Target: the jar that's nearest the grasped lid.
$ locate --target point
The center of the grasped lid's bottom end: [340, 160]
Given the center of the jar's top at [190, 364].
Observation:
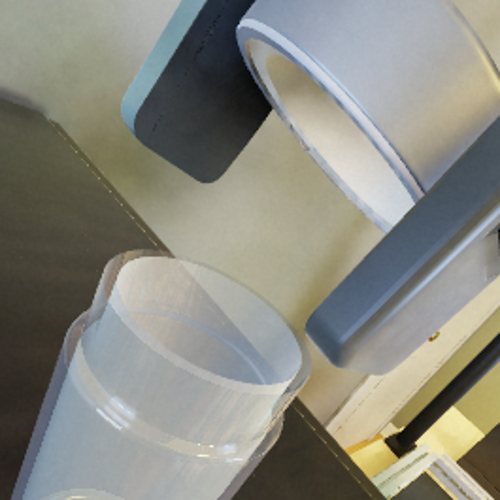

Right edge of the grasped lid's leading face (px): [431, 263]
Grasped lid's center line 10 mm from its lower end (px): [389, 107]
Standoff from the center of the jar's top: 43 mm
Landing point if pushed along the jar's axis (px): [220, 361]
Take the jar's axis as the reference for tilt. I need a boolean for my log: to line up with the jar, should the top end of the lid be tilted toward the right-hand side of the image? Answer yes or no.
no
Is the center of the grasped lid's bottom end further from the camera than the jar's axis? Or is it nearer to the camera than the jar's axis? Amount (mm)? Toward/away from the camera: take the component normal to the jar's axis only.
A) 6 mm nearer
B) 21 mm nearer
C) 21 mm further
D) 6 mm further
D
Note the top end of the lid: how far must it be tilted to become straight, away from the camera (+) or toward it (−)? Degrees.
-12.5°
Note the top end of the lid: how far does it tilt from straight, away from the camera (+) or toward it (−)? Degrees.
12.5°
